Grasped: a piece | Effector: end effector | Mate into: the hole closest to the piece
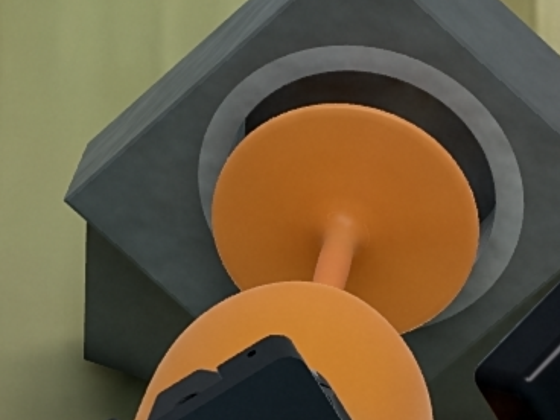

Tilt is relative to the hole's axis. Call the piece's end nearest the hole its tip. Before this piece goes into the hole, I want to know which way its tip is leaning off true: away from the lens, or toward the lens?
Away from the lens
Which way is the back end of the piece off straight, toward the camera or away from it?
Toward the camera, by 2°.
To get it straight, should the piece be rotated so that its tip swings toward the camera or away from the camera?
Toward the camera
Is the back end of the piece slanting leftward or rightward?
It slants rightward.
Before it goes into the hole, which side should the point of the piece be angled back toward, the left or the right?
It should be angled back toward the right.
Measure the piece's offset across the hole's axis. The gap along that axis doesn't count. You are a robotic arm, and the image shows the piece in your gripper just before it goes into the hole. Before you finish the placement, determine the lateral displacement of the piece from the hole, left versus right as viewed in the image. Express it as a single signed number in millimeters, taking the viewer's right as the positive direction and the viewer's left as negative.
-1.1 mm
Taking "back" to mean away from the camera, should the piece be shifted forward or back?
forward
